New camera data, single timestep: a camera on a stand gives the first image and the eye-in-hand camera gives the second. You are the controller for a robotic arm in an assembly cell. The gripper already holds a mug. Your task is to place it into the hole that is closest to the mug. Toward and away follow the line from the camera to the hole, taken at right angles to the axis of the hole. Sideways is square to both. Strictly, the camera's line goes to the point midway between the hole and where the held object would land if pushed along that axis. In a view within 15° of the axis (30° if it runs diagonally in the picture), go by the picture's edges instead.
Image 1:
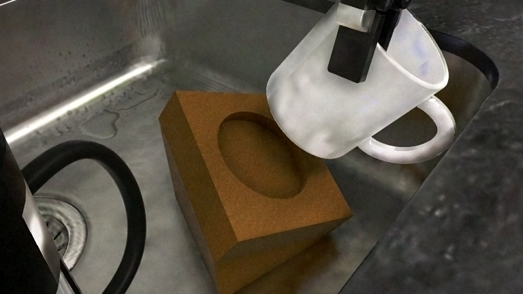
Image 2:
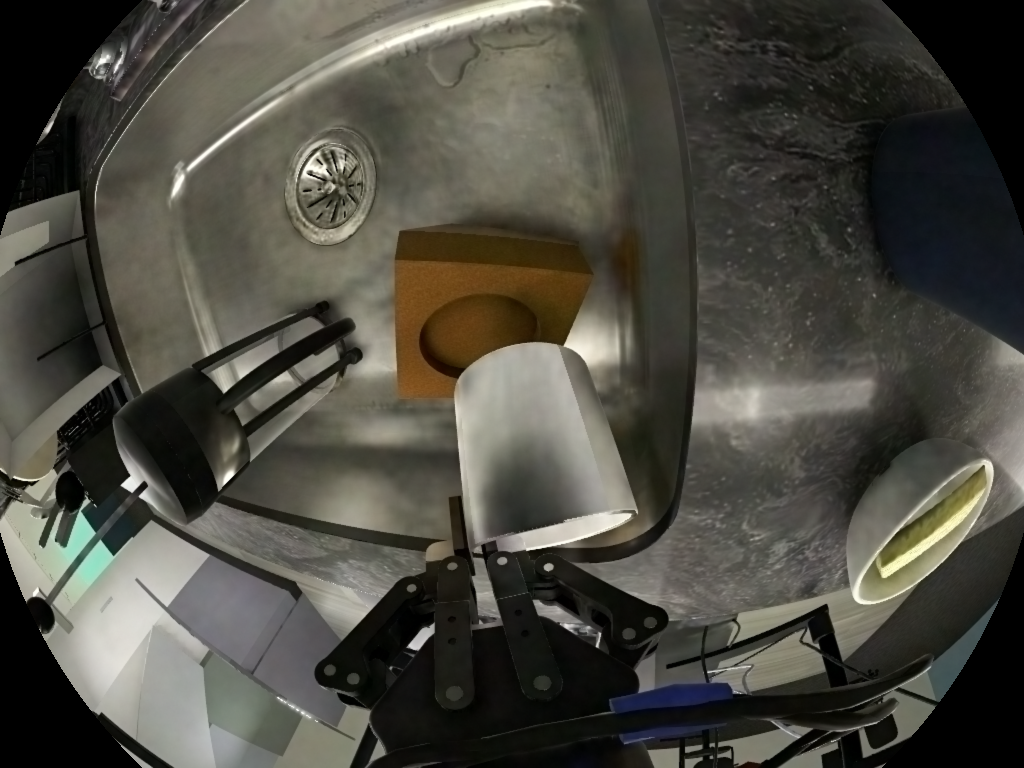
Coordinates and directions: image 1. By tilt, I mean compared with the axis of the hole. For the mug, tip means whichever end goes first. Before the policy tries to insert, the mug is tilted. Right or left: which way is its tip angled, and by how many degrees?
Left, 5 degrees
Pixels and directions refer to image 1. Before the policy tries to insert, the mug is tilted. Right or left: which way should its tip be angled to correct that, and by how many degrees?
Right, 5 degrees
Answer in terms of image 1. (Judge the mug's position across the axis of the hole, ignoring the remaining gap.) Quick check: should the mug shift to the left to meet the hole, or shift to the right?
It should shift to the left.
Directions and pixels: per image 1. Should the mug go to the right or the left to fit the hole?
It should go to the left.
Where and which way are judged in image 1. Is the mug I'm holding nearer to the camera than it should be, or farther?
It's farther than it should be.
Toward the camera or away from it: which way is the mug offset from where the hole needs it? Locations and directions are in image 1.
Away
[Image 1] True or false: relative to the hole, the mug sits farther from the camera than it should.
True
